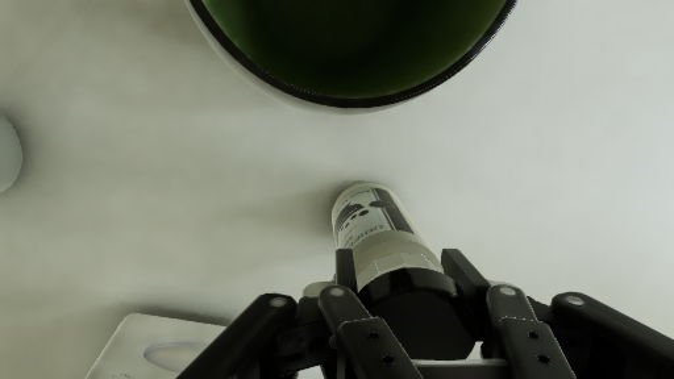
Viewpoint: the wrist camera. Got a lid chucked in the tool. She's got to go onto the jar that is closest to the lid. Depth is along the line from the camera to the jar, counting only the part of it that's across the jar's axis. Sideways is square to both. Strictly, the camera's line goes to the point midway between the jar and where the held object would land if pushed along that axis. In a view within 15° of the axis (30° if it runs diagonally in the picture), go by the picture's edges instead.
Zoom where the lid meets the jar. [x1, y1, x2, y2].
[310, 189, 500, 379]
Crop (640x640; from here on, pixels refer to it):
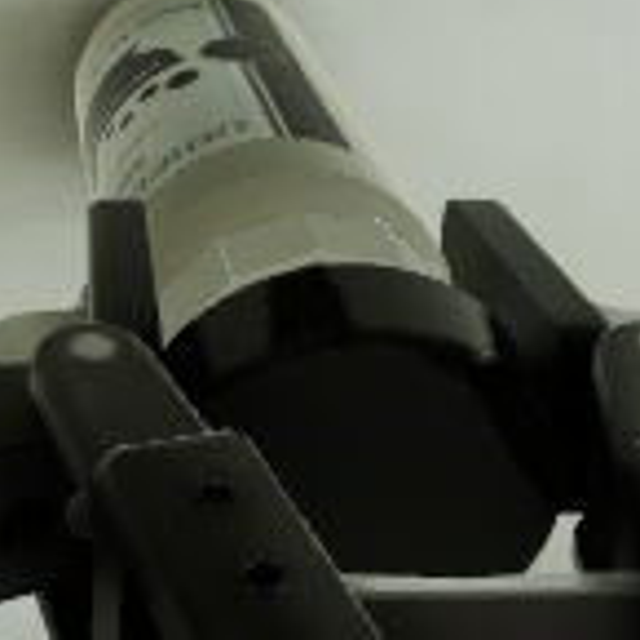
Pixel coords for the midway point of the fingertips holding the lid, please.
(287, 261)
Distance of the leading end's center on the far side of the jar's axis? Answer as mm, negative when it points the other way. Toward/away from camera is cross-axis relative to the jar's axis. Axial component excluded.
0
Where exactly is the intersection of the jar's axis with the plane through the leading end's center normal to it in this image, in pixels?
(328, 425)
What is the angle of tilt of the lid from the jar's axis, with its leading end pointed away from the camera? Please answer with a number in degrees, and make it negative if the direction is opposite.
-2
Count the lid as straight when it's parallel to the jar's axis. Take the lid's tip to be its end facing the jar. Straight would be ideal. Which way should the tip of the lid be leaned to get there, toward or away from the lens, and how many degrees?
Away from the lens, 2°
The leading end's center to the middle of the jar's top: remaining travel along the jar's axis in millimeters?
5 mm
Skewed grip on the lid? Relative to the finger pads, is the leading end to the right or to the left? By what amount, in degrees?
0 degrees
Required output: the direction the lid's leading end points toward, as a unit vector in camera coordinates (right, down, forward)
[-0.02, -0.41, 0.91]
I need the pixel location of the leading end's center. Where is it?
(331, 426)
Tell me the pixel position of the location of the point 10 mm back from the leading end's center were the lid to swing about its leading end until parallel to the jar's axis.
(357, 489)
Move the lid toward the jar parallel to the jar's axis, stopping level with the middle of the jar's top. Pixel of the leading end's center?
(319, 397)
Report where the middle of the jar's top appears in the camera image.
(316, 396)
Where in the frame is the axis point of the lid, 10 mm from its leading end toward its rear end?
(349, 495)
